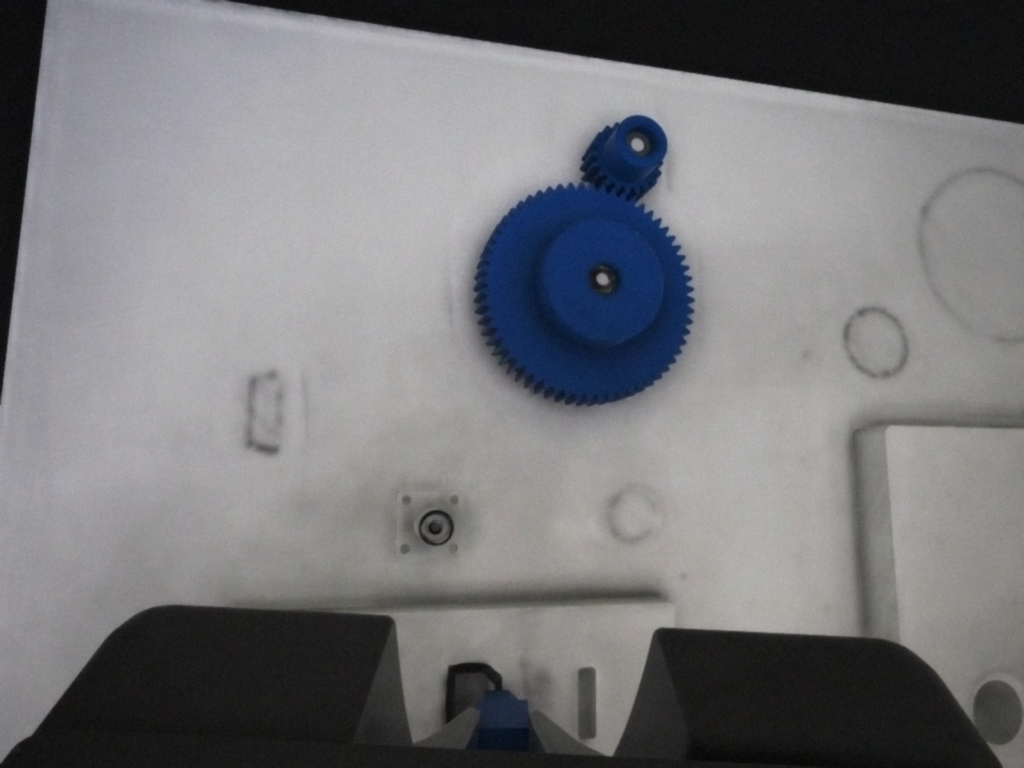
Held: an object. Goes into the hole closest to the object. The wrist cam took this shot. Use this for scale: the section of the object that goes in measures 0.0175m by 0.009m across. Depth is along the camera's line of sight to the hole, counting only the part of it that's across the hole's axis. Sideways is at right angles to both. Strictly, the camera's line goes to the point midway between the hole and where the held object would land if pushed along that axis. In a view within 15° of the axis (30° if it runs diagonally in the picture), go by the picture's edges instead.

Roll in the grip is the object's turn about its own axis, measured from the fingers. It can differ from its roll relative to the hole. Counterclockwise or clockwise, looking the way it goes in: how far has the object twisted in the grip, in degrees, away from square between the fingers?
counterclockwise, 3 degrees

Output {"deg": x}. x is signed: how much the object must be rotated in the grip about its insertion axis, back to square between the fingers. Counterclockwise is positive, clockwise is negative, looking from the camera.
{"deg": -3}

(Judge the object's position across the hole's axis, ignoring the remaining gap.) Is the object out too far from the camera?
Yes

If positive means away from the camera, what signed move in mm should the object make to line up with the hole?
-5.9 mm

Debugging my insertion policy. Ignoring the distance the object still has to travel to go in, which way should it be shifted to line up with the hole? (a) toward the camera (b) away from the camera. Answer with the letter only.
a

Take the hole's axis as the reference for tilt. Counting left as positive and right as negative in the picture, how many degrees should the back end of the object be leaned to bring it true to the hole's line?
-13°

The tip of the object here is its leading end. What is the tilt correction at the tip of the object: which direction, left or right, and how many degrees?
Left, 13°

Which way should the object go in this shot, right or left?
It should go left.
